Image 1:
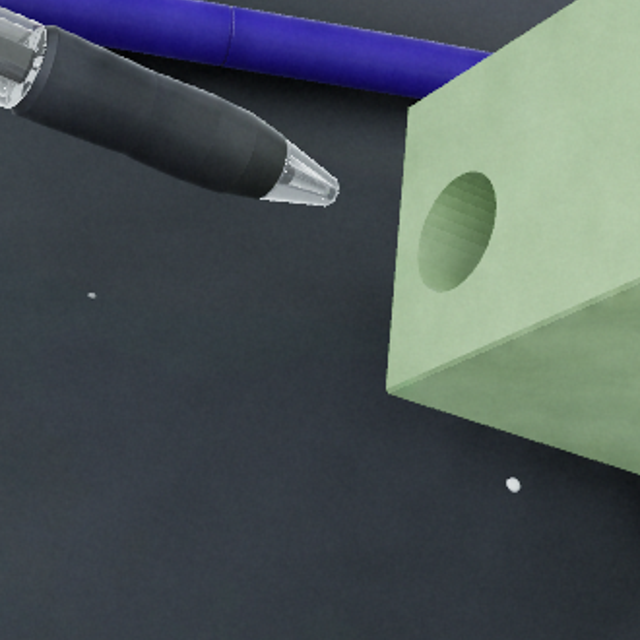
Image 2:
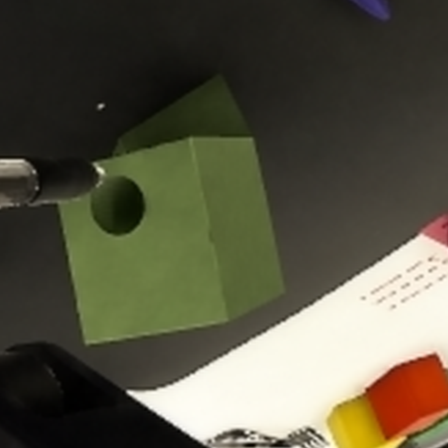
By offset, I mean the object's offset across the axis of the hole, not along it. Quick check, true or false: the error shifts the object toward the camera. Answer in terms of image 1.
False

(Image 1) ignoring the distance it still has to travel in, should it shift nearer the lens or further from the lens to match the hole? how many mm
nearer the lens, 8 mm

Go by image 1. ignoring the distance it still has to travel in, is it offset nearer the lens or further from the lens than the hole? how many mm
further from the lens, 8 mm
